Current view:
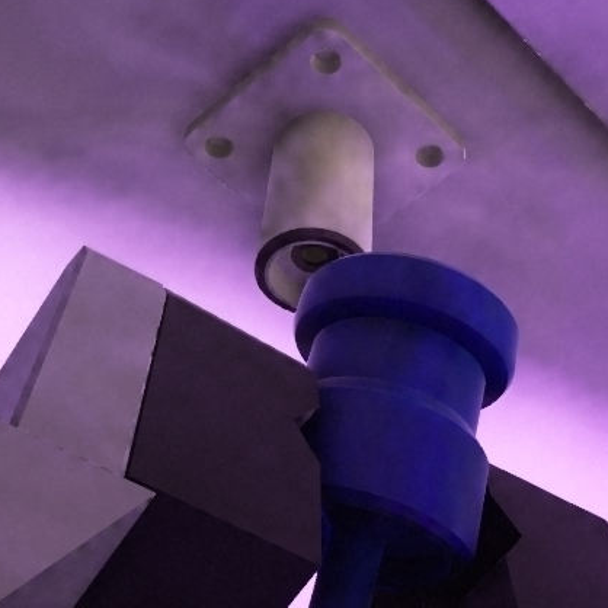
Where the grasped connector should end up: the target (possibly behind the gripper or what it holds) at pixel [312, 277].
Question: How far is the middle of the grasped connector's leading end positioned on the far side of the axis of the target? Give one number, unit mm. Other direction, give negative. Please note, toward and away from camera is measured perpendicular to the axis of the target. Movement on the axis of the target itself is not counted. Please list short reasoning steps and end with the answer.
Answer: Leading end at [410, 315], target at [312, 277]
Gap along the axis ≈ 7.8 mm
Pushed straight on, it lands at [409, 233]
Its miss has a component of 47.3 px toward the camera
Scale that way ≈ 10.6 px/mm
Offset = 47.3 / 10.6 = 4.5 mm
So: -4.5
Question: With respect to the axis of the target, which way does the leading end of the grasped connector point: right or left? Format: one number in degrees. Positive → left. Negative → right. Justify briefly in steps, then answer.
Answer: Leading end at [410, 315]
10 mm back along its center line: [374, 463]
If it were straight, that would be at [412, 447]
The difference has a component of 36.8 px left
At about 17.98 px/mm, that's 36.8 / 17.98 = 2.0 mm
Its tail end leans asin(2.0 / 10) = 12° that way, so its leading end points right
So: -12
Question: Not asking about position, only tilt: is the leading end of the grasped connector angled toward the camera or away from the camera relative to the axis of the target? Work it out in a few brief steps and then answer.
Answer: If it were straight, the grasped connector would be seen about 46° from end-on
It's seen about 58° from end-on
Its tail end leans 58 - 46 = 12° away from the camera, so its leading end points toward the camera
So: Toward
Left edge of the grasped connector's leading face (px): [304, 292]
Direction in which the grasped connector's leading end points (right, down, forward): [0.23, -0.72, 0.65]
